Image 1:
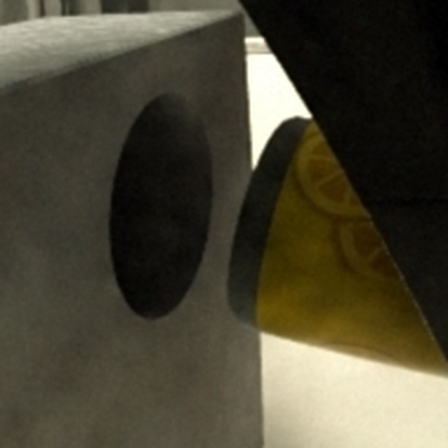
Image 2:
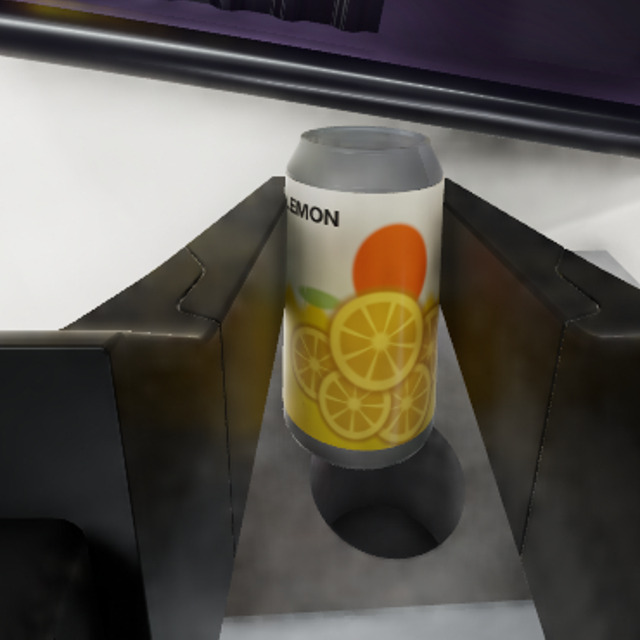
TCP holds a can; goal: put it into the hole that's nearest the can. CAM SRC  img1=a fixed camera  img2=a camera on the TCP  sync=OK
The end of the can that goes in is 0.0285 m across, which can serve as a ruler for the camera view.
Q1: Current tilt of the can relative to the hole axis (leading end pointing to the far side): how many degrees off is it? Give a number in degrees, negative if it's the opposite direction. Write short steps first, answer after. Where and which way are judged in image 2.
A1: If it were straight, the can would be seen about 44° from end-on
It's seen about 54° from end-on
Its tail end leans 54 - 44 = 10° to the far side, so its leading end points to the near side
Final answer: -10
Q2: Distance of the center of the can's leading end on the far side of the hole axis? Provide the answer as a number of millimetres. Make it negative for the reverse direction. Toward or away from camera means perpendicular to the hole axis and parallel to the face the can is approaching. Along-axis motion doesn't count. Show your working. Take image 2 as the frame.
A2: Image 2: leading end at (357, 412), hole at (386, 472)
Image 1: leading end at (266, 219), hole at (169, 207)
Let g be the gap along the axis, d the offset away from image 2's camera, and s the offset to the right in image 2
s ≈ -5.7 mm
In image 2 it looks 8.5 mm out along the axis: 0.64 g + 0.77 d + 0.03 s = 8.5
In image 1 it looks 12.6 mm out along the axis: 0.9 g + 0.12 d - 0.42 s = 12.6
Solving: g = 11.1 mm, d = 2.1 mm
Final answer: +2.1
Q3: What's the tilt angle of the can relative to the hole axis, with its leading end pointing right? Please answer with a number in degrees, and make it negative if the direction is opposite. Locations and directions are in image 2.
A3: +1
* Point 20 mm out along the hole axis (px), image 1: (324, 220)
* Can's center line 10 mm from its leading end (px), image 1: (340, 238)
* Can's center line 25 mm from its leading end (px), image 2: (361, 284)
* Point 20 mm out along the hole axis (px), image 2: (390, 385)
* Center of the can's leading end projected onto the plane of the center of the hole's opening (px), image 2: (356, 458)
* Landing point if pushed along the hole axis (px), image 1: (188, 212)
